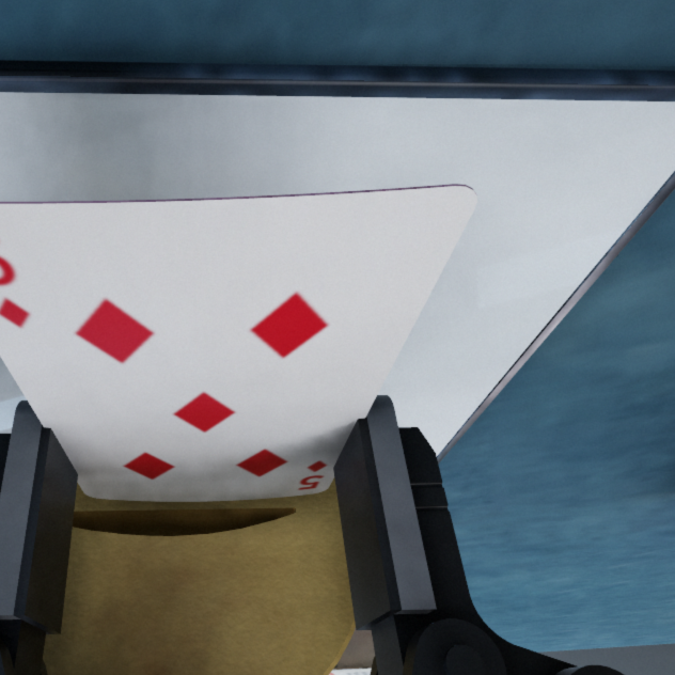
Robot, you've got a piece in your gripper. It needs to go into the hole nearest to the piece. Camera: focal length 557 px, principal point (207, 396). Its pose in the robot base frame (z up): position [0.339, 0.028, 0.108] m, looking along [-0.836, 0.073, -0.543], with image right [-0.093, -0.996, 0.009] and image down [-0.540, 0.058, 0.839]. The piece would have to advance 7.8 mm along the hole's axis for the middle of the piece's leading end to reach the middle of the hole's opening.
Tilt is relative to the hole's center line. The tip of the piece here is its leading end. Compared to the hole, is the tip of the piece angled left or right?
Right.

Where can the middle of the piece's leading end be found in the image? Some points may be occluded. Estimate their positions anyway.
(206, 497)

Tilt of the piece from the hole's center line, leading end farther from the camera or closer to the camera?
farther

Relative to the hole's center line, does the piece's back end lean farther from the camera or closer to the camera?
closer

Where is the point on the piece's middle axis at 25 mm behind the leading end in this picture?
(205, 453)

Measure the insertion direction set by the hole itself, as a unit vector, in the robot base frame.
[-0.99, 0.12, 0.00]

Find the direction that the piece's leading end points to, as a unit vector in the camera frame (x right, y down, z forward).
[0.01, 0.49, 0.87]

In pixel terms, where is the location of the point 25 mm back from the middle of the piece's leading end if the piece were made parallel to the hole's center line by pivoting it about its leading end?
(209, 446)

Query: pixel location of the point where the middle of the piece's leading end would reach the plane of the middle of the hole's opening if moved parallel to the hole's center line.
(206, 510)

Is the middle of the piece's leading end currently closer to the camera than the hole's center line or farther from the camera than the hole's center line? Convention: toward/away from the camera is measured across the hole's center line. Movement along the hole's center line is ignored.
farther

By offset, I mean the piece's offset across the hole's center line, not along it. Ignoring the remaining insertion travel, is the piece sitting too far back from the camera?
Yes.

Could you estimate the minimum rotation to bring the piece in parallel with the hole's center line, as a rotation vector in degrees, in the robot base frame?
[0, 3, -2]

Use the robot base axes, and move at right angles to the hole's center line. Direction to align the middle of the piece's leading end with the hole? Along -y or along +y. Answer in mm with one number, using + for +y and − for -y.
8.1

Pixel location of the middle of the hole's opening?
(171, 522)

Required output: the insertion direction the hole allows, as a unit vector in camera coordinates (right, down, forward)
[-0.02, 0.54, 0.84]

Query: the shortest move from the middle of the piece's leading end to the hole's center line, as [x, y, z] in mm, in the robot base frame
[0.9, 8.1, 3.1]
